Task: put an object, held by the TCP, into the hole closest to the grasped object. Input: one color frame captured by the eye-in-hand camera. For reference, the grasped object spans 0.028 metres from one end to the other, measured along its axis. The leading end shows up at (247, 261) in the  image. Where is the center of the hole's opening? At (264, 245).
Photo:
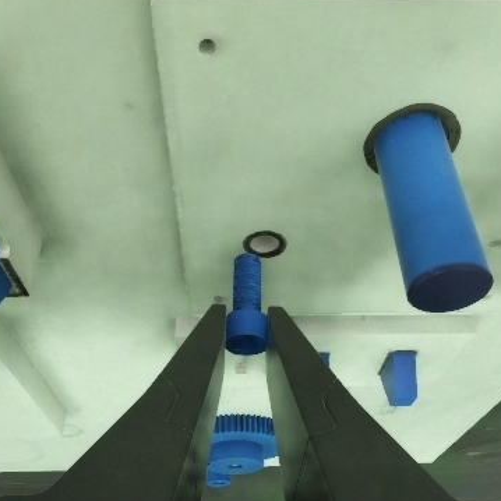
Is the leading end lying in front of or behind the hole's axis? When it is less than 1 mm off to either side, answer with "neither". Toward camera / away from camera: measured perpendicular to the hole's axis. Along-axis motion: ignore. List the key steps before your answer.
Leading end at (247, 261), hole at (264, 245)
Gap along the axis ≈ 2.7 mm
Pushed straight in, it lands at (247, 254)
Its miss has a component of 8.2 px away from the viewer
Scale that way ≈ 2.1 px/mm
Offset = 8.2 / 2.1 = 3.9 mm
=> behind

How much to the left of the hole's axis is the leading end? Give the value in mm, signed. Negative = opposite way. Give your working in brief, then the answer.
Leading end at (247, 261), hole at (264, 245)
Gap along the axis ≈ 2.7 mm
Pushed straight in, it lands at (247, 254)
Its miss has a component of 17.7 px to the left
Scale that way ≈ 3.41 px/mm
Offset = 17.7 / 3.41 = 5.2 mm
=> +5.2
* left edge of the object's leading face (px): (233, 261)
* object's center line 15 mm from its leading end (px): (246, 304)
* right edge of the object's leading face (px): (261, 261)
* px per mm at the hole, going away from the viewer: 2.1
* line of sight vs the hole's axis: 52 degrees
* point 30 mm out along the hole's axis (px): (269, 336)
